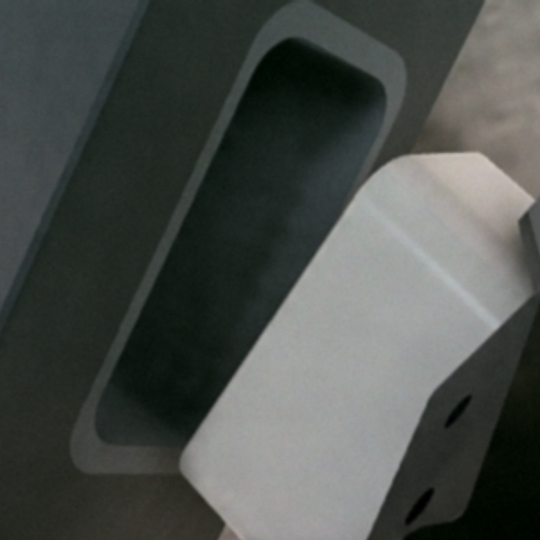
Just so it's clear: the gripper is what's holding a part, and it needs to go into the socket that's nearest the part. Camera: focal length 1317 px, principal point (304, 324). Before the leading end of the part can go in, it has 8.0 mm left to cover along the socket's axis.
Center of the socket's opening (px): (247, 258)
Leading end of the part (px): (327, 313)
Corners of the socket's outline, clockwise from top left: (276, 22), (399, 90), (224, 448), (78, 444)
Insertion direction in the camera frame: [-0.74, -0.46, 0.50]
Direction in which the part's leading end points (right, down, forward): [-0.66, -0.67, 0.34]
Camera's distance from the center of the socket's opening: 15.6 cm
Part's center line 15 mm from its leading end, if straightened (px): (424, 372)
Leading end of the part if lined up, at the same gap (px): (297, 288)
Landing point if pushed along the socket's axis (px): (279, 284)
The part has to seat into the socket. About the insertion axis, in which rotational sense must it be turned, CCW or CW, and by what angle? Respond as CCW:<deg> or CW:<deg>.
CW:12
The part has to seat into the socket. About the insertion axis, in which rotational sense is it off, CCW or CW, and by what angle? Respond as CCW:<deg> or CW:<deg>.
CCW:12
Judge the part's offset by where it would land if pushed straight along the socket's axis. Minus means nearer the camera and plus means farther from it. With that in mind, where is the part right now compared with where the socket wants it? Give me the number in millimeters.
+9.2 mm
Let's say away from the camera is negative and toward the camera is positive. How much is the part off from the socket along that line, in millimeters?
-9.2 mm
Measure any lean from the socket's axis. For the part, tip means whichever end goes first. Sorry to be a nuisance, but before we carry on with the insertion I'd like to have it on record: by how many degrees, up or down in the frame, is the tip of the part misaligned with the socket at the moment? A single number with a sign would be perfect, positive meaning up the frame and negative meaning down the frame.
+13°
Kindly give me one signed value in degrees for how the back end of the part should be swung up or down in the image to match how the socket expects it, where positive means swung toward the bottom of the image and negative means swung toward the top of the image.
-13°
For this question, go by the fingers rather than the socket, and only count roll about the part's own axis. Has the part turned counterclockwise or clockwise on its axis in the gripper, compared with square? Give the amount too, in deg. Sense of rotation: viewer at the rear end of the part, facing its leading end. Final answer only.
Counterclockwise, 11°
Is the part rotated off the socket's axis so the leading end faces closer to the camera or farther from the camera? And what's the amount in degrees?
Closer, 9°
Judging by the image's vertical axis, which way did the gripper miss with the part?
Down
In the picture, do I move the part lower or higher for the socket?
Move it higher in the picture.
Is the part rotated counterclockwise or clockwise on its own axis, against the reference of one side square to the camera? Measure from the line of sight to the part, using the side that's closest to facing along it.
Counterclockwise
